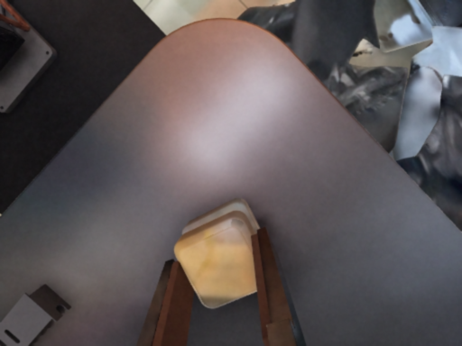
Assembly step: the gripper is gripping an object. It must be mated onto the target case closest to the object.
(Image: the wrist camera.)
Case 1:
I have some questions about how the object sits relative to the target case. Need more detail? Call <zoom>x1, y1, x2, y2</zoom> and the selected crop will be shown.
<zoom>170, 160, 310, 300</zoom>
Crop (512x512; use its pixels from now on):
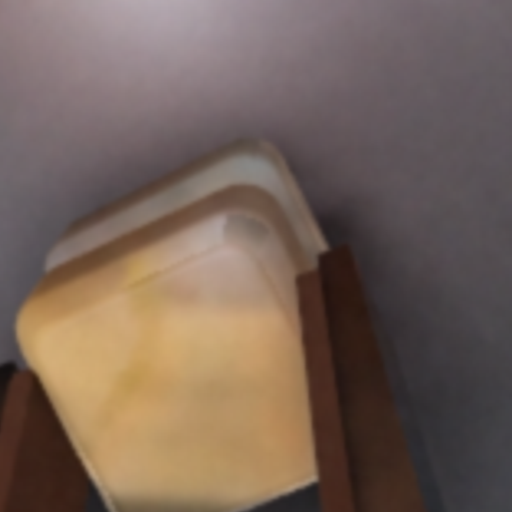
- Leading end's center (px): [203, 343]
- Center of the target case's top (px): [203, 327]
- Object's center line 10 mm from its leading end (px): [193, 382]
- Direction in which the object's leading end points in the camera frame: [0.10, -0.16, 0.98]
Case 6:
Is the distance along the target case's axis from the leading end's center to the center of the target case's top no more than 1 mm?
Yes
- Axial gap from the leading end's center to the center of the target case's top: 0.9 mm
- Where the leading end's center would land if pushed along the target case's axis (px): [204, 340]
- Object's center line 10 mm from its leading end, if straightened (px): [195, 379]
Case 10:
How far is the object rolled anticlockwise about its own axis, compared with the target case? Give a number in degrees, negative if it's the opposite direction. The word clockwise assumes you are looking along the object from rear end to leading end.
-0.3
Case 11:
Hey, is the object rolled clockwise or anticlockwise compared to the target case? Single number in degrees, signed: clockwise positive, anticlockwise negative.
0.3
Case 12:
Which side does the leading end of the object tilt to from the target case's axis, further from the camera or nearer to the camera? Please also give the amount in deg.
1.9 degrees nearer
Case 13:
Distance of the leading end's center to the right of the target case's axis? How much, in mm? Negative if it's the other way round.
0.5
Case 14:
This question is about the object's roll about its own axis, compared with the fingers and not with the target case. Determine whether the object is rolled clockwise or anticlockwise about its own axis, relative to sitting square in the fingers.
Anticlockwise
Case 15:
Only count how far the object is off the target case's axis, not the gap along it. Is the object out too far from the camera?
Yes
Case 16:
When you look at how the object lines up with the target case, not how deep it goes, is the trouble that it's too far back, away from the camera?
Yes
